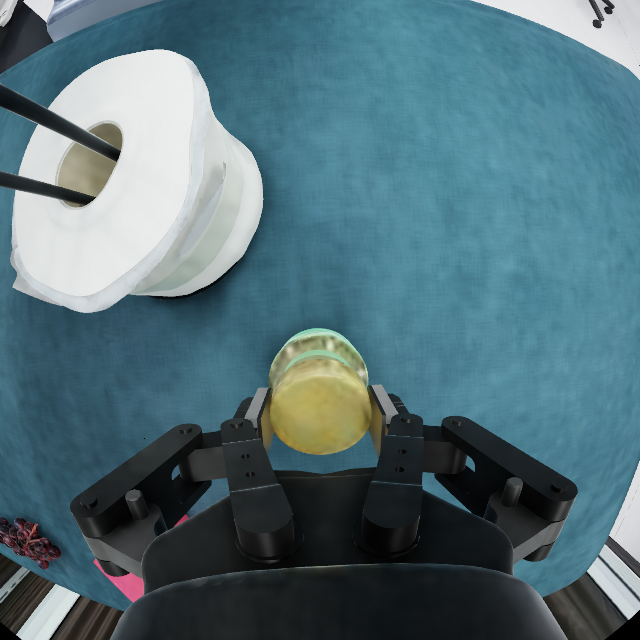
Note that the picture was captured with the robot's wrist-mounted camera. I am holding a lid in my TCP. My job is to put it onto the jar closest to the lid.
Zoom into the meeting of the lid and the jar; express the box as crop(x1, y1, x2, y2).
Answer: crop(230, 300, 390, 460)
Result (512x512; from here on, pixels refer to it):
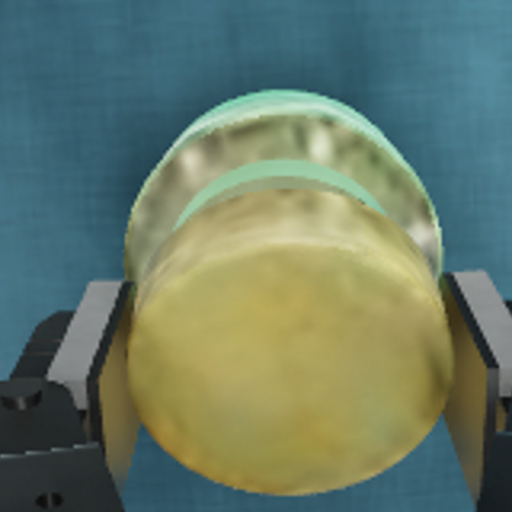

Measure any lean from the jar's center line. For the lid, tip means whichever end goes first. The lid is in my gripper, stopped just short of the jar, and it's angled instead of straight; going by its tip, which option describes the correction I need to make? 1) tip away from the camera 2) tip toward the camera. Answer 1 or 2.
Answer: 1

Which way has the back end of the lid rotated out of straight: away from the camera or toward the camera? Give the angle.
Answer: Away from the camera, 15°

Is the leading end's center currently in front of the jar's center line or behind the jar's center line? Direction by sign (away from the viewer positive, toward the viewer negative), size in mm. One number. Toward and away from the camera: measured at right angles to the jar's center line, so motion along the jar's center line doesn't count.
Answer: -1
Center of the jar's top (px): (284, 299)
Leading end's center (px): (288, 322)
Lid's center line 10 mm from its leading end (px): (289, 361)
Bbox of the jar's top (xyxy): [156, 175, 412, 414]
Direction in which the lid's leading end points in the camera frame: [-0.02, -0.36, 0.93]
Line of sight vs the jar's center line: 20°
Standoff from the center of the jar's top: 12 mm
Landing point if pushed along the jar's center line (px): (287, 296)
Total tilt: 15°
